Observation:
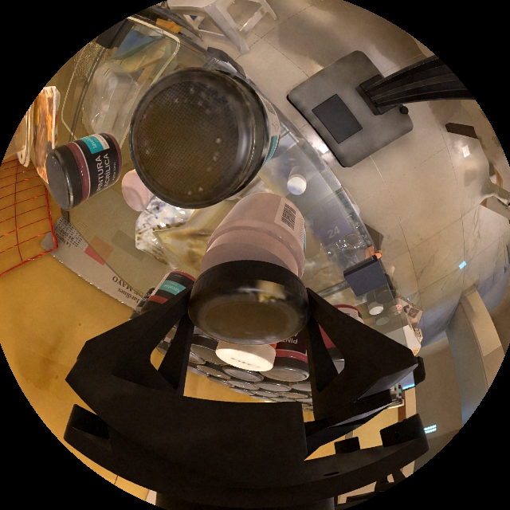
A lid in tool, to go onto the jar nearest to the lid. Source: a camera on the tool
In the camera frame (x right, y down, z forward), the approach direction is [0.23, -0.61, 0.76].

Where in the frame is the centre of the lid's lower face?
(249, 302)

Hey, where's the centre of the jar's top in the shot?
(245, 284)

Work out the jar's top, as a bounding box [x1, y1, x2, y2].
[200, 242, 296, 313]

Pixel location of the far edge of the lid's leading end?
(239, 328)

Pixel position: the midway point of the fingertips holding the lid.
(249, 294)

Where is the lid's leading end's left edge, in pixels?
(192, 292)

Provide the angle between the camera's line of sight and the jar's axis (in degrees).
50.2

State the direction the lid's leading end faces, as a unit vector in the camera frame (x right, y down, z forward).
[0.01, -0.65, 0.76]

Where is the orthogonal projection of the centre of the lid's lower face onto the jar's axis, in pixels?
(241, 295)

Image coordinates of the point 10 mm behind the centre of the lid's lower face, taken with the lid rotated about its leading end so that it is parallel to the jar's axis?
(244, 316)

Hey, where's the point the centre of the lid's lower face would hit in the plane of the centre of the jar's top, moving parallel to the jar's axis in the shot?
(252, 291)

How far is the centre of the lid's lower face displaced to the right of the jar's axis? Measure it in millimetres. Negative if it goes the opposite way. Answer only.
6

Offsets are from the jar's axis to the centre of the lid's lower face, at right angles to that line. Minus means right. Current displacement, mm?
-6 mm

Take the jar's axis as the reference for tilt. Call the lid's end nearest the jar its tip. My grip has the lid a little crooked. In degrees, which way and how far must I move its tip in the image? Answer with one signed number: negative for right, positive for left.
-12.8°

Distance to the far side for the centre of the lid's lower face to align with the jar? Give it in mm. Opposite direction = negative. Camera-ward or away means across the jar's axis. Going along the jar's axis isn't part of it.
-5

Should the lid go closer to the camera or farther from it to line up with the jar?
Closer
